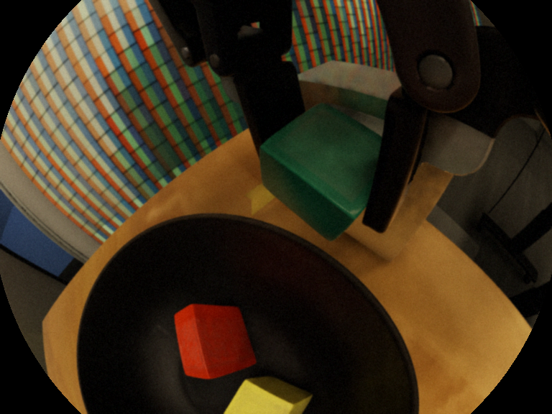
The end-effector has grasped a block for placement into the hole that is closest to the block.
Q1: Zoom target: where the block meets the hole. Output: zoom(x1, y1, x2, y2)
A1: zoom(290, 20, 510, 240)
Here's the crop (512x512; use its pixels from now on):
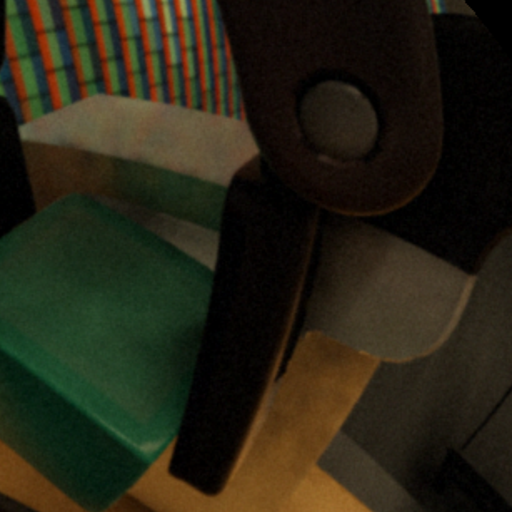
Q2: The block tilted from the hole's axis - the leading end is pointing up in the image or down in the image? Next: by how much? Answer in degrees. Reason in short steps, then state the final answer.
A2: Leading end at [146, 286]
30 mm back along its center line: [31, 398]
If it were straight, that would be at [32, 400]
The difference has a component of 2.0 px up in the image
At about 7.47 px/mm, that's 2.0 / 7.47 = 0.3 mm
Its tail end leans asin(0.3 / 30) = 1° that way, so its leading end points down in the image
Answer: down, 1°
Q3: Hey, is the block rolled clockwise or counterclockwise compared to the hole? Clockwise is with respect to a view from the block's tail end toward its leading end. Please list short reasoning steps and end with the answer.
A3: Across its leading end, its midline runs from [63, 234] to [234, 348]
Matched to the hole, that would run from [63, 253] to [242, 330]
So it's rolled about 14° clockwise
Answer: clockwise
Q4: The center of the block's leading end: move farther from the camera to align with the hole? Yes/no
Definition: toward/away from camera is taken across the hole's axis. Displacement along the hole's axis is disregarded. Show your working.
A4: Leading end at [146, 286], hole at [168, 280]
Gap along the axis ≈ 3.4 mm
Pushed straight in, it lands at [156, 276]
Its miss has a component of 5.7 px farther from the camera
Scale that way ≈ 4.13 px/mm
Offset = 5.7 / 4.13 = 1.4 mm
Answer: no
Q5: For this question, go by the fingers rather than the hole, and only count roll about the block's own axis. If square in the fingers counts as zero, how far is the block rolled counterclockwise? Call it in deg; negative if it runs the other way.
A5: -15
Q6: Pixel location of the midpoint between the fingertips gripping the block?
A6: [96, 372]
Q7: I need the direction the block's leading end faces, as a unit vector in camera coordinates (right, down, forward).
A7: [0.70, -0.66, 0.27]
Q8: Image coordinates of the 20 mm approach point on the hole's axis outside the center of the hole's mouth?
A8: [104, 348]
